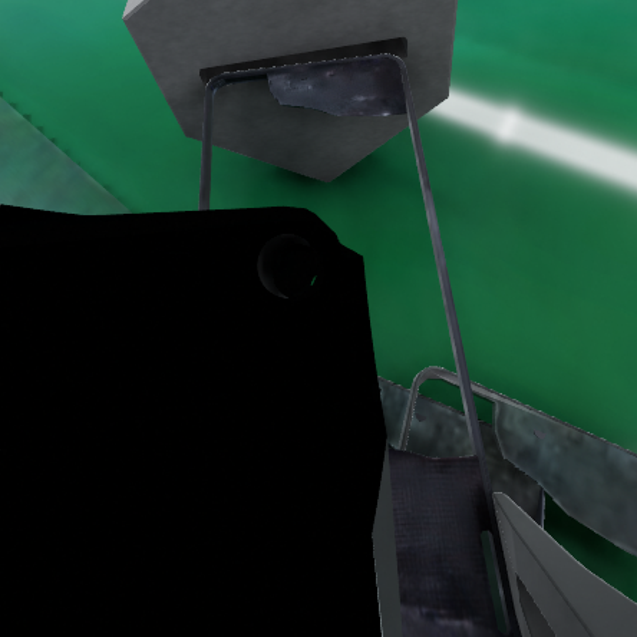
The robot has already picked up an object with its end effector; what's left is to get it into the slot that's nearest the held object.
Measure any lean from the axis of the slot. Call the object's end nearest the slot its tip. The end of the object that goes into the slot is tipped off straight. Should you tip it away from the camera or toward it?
away

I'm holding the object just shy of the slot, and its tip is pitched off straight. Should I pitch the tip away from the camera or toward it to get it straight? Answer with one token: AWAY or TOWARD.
AWAY
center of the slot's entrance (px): [302, 63]
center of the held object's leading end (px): [303, 66]
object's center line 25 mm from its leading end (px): [307, 123]
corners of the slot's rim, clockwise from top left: [197, 69], [407, 36], [407, 57], [205, 88]
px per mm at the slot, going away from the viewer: 1.8
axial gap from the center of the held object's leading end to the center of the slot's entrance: 2 mm
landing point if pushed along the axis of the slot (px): [303, 63]
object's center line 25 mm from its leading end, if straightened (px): [307, 114]
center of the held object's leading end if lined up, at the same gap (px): [302, 66]
